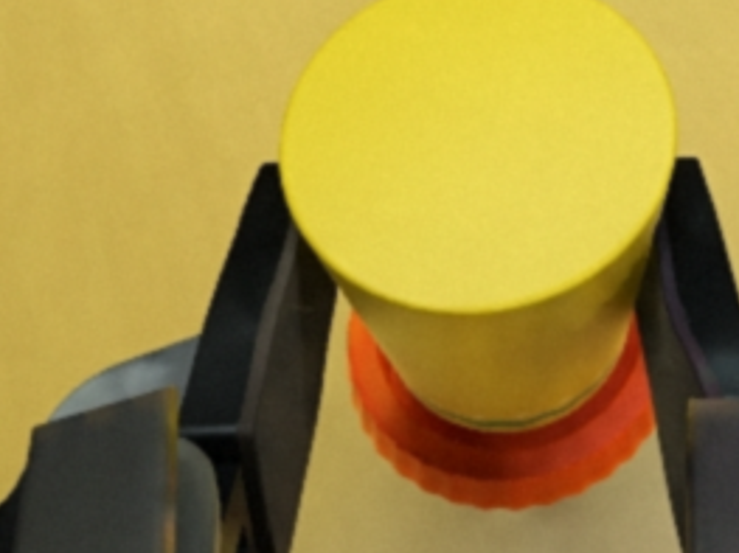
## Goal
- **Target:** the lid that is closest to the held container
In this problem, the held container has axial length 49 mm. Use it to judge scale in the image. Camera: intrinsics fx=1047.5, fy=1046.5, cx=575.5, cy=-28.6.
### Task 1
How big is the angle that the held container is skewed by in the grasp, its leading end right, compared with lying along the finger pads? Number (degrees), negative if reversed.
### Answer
2.8
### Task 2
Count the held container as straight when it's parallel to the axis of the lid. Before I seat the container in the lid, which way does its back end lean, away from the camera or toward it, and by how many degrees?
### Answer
Toward the camera, by 7.2 degrees.
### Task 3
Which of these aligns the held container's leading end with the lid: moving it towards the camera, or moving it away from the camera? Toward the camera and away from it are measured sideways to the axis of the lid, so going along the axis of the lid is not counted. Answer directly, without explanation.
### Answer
away
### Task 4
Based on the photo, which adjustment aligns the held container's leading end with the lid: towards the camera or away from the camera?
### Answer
away
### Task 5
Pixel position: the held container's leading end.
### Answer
(508,305)
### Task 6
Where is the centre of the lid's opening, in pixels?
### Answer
(510,314)
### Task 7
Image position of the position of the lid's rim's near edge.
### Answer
(529,446)
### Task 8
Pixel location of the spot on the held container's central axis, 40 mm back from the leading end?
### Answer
(485,162)
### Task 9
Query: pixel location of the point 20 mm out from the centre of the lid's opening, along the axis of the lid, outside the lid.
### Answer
(499,238)
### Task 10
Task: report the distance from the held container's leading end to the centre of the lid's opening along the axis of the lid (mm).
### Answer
6.9 mm
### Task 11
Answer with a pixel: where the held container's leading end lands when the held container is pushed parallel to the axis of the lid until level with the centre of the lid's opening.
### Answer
(511,330)
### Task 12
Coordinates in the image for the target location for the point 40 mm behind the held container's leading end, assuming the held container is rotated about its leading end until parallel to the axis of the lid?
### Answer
(482,126)
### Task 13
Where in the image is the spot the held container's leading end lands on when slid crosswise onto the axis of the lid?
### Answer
(507,289)
